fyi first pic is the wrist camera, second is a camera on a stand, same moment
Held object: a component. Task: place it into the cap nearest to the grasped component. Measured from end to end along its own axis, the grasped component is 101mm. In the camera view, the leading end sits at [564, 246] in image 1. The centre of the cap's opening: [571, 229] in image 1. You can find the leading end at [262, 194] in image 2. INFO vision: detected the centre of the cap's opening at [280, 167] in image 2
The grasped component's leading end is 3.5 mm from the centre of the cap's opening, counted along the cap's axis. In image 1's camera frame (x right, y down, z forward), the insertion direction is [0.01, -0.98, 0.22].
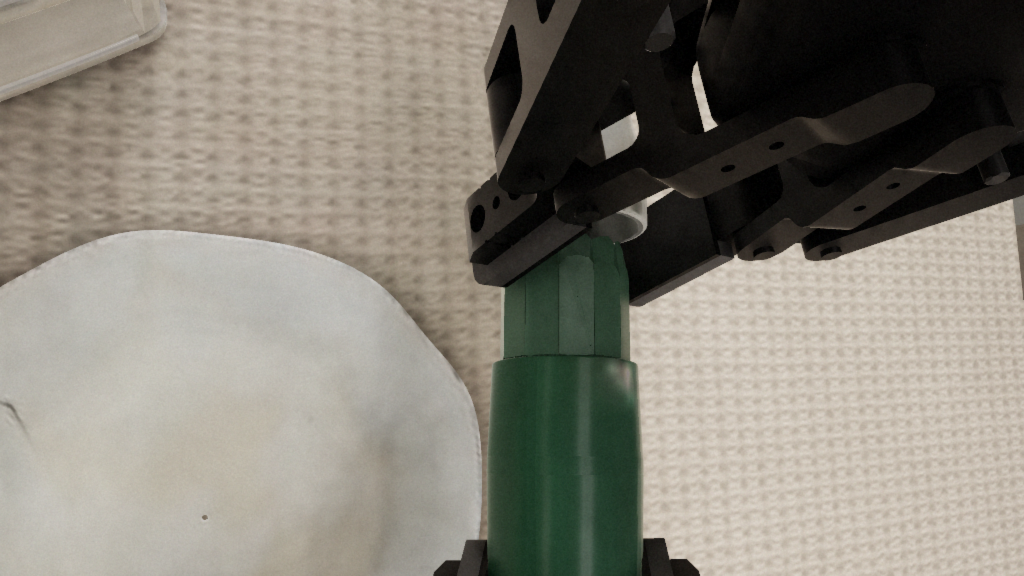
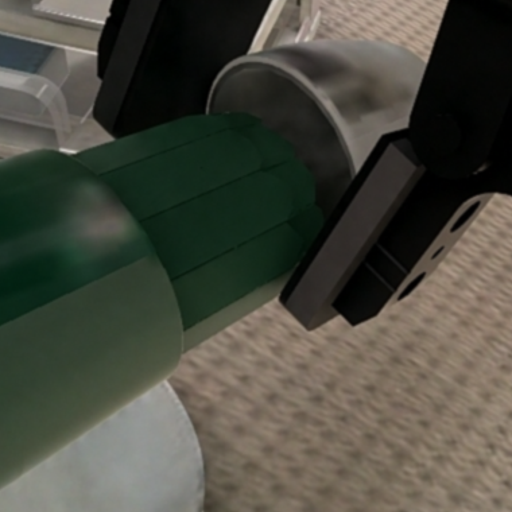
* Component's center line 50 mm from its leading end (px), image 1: [564, 439]
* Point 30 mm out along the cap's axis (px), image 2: [126, 234]
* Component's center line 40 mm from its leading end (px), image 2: [39, 298]
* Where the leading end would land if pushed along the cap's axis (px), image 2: [277, 187]
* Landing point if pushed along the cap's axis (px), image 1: [564, 233]
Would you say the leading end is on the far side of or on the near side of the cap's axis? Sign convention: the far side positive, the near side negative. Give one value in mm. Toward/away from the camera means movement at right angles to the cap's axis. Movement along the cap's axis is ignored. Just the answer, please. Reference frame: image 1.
4
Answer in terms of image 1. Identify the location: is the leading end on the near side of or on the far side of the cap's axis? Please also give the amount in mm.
Far side, 4 mm
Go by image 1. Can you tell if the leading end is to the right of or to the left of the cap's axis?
Left
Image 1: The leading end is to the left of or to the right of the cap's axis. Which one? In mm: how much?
Left, 2 mm
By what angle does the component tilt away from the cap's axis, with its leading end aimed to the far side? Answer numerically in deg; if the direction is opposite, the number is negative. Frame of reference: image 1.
0
